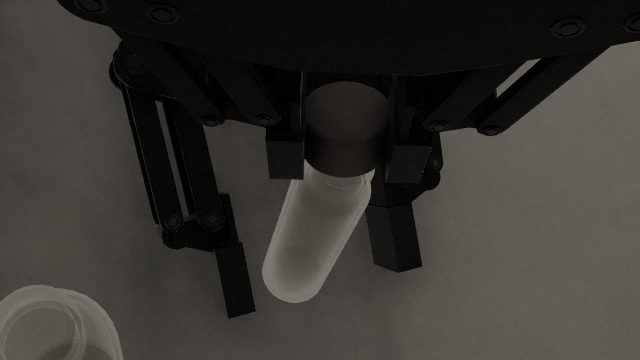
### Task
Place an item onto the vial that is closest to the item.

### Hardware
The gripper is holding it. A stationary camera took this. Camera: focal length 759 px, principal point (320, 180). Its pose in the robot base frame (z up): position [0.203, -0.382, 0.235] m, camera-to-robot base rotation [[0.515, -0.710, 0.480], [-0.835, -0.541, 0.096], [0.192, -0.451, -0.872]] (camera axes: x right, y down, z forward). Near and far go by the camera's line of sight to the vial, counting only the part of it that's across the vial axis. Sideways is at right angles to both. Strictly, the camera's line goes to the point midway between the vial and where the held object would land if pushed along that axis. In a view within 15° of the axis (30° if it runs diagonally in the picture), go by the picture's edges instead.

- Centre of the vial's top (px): (344, 159)
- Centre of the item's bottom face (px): (343, 147)
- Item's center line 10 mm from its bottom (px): (345, 116)
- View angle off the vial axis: 31.5°
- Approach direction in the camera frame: [-0.19, 0.45, 0.87]
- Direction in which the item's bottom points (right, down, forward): [-0.02, 0.66, 0.75]
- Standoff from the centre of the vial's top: 3.6 mm
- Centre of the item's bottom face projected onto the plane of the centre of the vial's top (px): (340, 154)
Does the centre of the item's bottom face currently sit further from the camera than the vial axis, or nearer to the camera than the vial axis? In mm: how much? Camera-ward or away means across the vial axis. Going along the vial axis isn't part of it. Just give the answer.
0.9 mm further
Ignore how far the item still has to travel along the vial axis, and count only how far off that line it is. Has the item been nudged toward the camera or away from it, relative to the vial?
Away from it
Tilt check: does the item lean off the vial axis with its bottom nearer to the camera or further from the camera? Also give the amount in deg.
9.4° nearer
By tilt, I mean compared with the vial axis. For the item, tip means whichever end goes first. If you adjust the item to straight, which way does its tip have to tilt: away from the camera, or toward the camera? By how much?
Away from the camera, 9.4 degrees
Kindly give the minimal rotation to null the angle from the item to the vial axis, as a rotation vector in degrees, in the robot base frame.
[15, -7, 0]
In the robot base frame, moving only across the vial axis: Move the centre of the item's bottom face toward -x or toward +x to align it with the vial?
-x
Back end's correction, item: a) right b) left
a
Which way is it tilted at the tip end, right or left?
right
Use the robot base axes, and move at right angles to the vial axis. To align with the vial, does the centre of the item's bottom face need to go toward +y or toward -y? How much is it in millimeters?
1.4 mm -y
